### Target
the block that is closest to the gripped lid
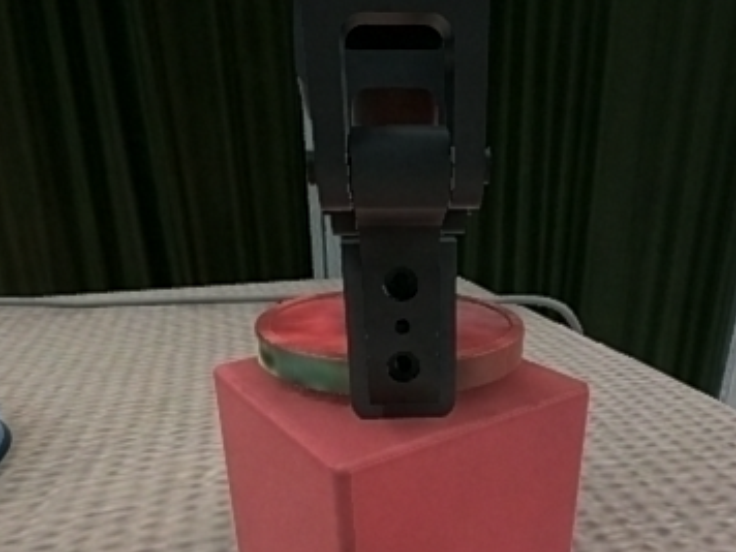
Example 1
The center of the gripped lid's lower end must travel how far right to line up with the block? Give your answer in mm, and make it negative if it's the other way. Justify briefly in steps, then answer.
Leading end at (392, 347), block at (395, 371)
Gap along the axis ≈ 2.3 mm
Pushed straight on, it lands at (392, 355)
Its miss has a component of 2.4 px left
Scale that way ≈ 3.78 px/mm
Offset = 2.4 / 3.78 = 0.6 mm
So: 0.6

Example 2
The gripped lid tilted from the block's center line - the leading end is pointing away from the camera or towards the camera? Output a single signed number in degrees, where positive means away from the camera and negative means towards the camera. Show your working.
If it were straight, the gripped lid would be seen about 72° from end-on
It's seen about 72° from end-on
Its top leans 72 - 72 = 0°
So: 0

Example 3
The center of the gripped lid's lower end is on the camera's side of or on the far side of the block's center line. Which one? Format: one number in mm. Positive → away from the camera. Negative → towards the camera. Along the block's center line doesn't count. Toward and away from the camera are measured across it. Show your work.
Leading end at (392, 347), block at (395, 371)
Gap along the axis ≈ 2.3 mm
Pushed straight on, it lands at (392, 355)
Its miss has a component of 15.9 px away from the camera
Scale that way ≈ 1.24 px/mm
Offset = 15.9 / 1.24 = 12.8 mm
So: 12.8

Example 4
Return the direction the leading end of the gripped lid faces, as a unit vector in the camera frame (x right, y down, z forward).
[-0.03, 0.92, 0.39]

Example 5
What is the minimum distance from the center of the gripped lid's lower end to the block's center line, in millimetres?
12.8 mm

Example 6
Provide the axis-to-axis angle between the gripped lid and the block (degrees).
1°
